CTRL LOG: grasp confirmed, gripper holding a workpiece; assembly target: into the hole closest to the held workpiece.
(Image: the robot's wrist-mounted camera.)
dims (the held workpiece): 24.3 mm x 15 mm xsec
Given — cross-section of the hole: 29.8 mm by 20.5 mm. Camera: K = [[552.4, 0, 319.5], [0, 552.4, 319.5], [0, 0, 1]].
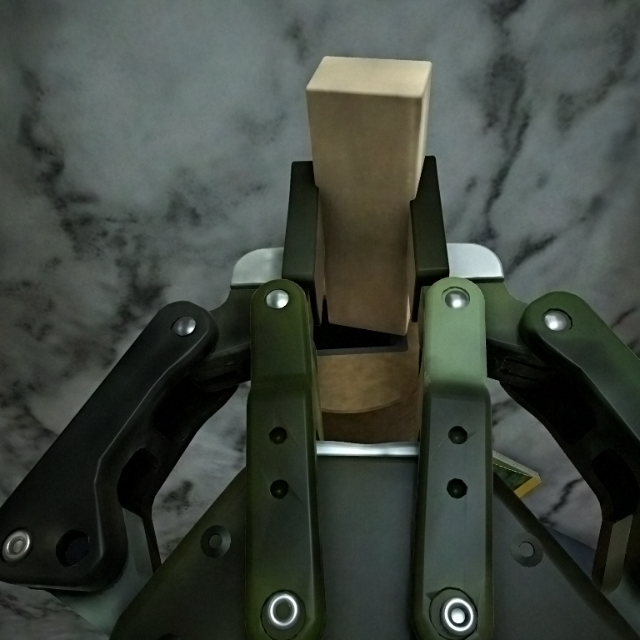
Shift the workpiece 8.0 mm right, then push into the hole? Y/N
No. That move goes the wrong way. Turn the workpiece 16.0 deg counterclockwise, as seen from its tail end. Move the workpiece 8.0 mm left. Then push it straight in.
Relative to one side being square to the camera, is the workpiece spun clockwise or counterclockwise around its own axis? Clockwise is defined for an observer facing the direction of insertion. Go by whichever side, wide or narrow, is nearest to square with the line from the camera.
Clockwise
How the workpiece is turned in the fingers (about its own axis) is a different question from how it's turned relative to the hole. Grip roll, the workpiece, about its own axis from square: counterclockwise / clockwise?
Clockwise
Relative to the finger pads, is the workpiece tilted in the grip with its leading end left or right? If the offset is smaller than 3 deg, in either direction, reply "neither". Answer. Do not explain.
neither
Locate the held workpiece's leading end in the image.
[371, 312]
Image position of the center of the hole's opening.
[346, 322]
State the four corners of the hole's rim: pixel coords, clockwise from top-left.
[301, 301], [390, 296], [396, 345], [299, 350]
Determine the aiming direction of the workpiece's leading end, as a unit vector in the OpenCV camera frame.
[0.08, 0.64, 0.76]
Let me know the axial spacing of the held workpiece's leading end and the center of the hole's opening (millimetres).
3.0 mm
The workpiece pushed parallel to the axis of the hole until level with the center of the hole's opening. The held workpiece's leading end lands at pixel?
[371, 318]
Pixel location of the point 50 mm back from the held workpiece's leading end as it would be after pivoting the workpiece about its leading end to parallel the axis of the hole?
[369, 180]
